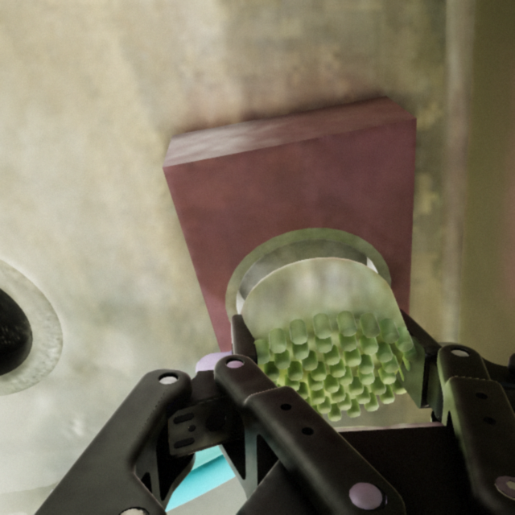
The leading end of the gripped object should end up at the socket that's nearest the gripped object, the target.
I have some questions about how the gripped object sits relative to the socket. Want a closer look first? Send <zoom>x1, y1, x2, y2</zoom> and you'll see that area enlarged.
<zoom>150, 180, 440, 470</zoom>
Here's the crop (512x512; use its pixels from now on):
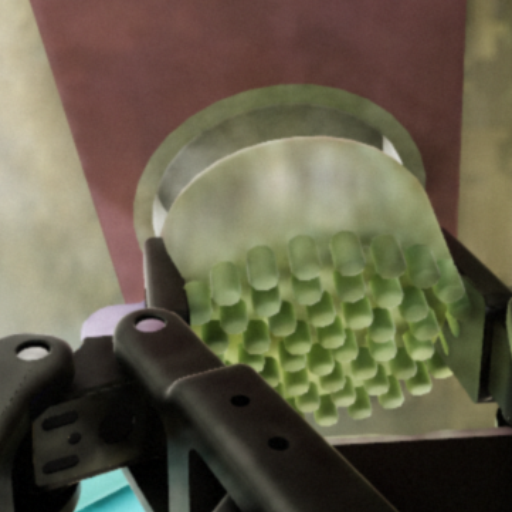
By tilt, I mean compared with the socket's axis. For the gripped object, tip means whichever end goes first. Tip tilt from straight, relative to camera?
10° toward the camera.
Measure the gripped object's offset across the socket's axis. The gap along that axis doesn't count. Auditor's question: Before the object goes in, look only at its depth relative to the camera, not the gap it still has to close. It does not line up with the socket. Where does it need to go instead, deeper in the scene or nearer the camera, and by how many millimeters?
Deeper in the scene, 4.8 mm
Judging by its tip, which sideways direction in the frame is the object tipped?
Right
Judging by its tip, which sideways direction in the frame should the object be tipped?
Left
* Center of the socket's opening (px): (280, 212)
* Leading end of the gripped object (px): (290, 222)
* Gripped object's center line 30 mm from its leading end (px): (314, 338)
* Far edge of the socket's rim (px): (303, 298)
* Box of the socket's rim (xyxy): [152, 102, 406, 302]
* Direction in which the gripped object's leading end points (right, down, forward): [-0.07, -0.69, 0.72]
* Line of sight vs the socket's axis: 41 degrees
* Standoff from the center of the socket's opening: 10.2 mm
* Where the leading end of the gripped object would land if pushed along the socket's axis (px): (283, 195)
